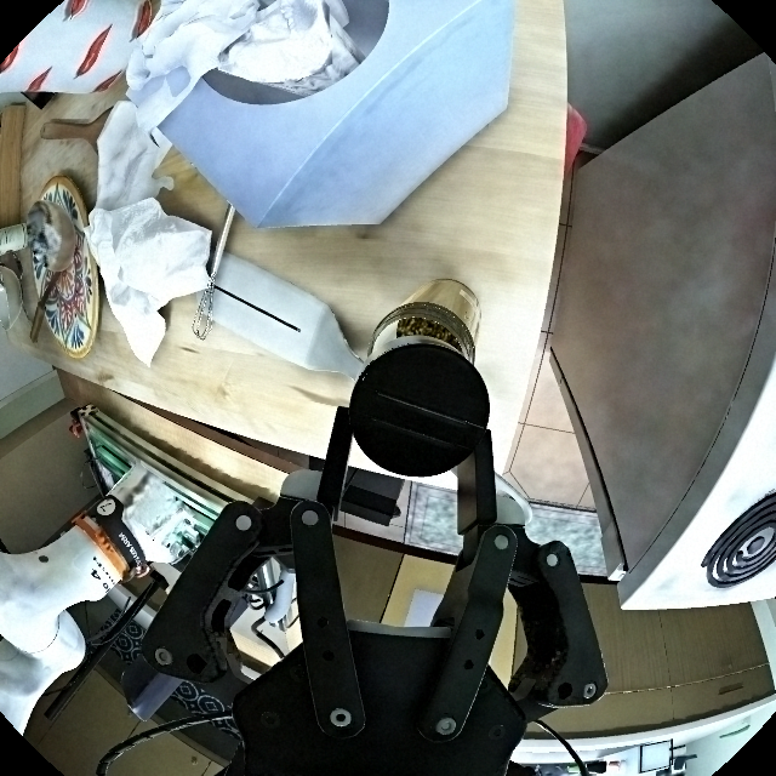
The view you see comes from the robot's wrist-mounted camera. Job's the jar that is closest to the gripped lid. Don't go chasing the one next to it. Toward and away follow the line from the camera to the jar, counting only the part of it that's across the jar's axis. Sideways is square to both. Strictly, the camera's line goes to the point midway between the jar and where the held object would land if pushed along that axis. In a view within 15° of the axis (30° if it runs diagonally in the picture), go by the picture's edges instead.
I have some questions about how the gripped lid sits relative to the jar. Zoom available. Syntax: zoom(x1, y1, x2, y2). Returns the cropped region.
zoom(320, 280, 550, 510)
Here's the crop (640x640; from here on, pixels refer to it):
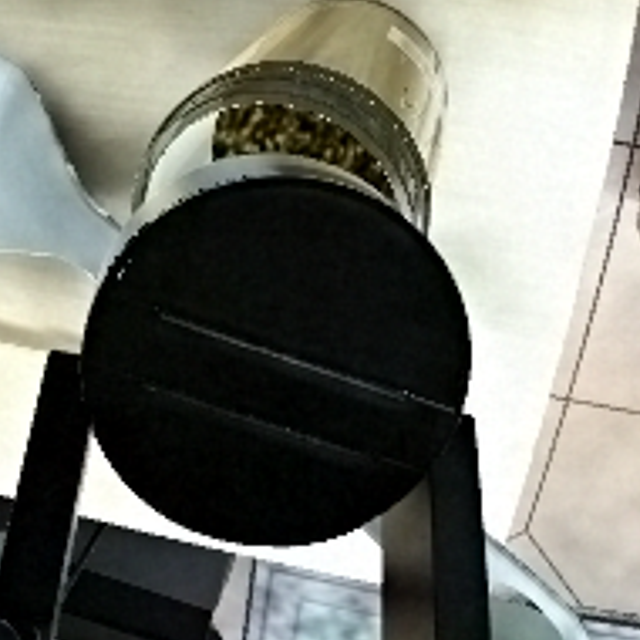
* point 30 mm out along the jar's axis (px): (217, 325)
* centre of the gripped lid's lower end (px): (266, 327)
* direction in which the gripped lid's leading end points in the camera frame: [-0.01, -0.27, 0.96]
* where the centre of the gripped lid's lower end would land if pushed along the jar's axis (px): (283, 290)
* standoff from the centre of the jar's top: 12.6 mm
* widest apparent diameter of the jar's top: 294 px
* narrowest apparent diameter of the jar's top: 266 px
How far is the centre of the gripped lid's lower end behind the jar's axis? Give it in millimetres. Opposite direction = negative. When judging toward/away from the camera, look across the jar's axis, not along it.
+7.1
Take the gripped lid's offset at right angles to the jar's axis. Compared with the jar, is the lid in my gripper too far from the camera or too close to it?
It's too far from the camera.
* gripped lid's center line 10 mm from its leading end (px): (273, 350)
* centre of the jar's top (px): (268, 235)
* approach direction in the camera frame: [0.28, -0.43, 0.86]
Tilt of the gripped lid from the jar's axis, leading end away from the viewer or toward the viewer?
away
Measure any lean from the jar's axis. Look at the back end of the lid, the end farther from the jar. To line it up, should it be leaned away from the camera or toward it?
Away
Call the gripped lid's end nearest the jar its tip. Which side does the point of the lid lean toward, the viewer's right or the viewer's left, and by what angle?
The viewer's left, 11.0°
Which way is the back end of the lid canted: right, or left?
It's canted right.
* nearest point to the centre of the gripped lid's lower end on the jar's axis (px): (249, 268)
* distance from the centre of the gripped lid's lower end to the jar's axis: 9.2 mm
